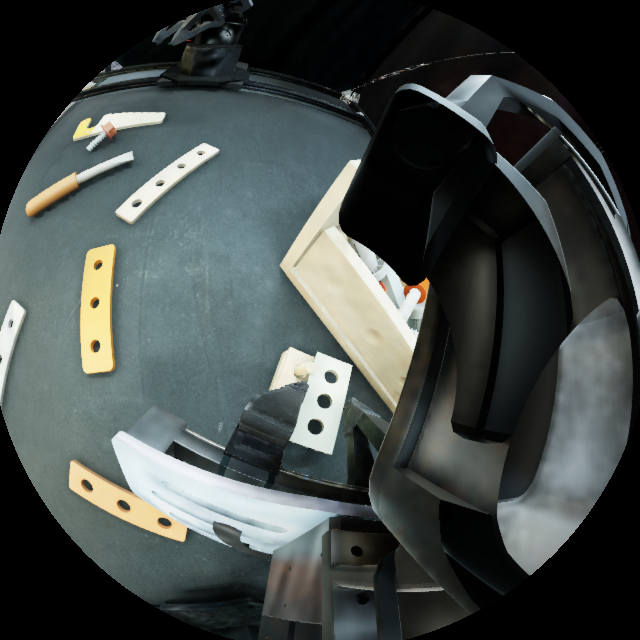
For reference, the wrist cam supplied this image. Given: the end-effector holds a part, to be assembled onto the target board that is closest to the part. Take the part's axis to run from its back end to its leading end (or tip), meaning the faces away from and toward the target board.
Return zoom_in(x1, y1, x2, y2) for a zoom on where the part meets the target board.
zoom_in(200, 260, 400, 460)
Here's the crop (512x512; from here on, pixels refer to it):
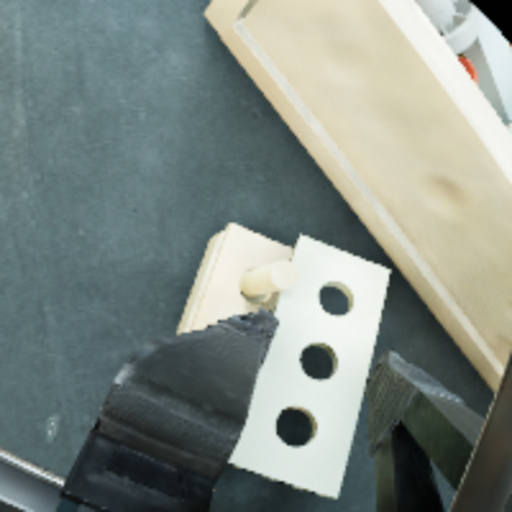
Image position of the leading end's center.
(313, 363)
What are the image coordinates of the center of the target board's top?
(237, 345)
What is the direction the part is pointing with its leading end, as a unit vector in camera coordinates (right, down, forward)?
[-0.30, 0.54, 0.78]
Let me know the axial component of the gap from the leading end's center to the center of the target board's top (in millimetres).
21 mm
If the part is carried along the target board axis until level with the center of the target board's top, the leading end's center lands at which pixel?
(282, 360)
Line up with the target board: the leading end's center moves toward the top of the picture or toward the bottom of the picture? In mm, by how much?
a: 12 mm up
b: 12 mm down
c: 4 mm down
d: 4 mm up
d
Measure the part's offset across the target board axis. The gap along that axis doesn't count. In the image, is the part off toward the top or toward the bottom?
Bottom
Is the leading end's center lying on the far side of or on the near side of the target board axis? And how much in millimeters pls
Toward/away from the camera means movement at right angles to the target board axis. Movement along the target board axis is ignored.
Far side, 15 mm
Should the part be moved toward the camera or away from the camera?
toward the camera
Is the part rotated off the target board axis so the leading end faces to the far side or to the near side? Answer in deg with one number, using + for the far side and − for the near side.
+9
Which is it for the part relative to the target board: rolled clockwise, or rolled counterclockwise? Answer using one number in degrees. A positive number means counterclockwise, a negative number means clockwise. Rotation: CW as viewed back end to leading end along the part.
-3
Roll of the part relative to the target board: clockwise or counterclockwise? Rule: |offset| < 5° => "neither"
neither
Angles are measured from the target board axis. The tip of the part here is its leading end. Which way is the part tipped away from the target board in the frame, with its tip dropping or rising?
dropping
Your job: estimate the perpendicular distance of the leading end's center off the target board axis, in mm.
16 mm
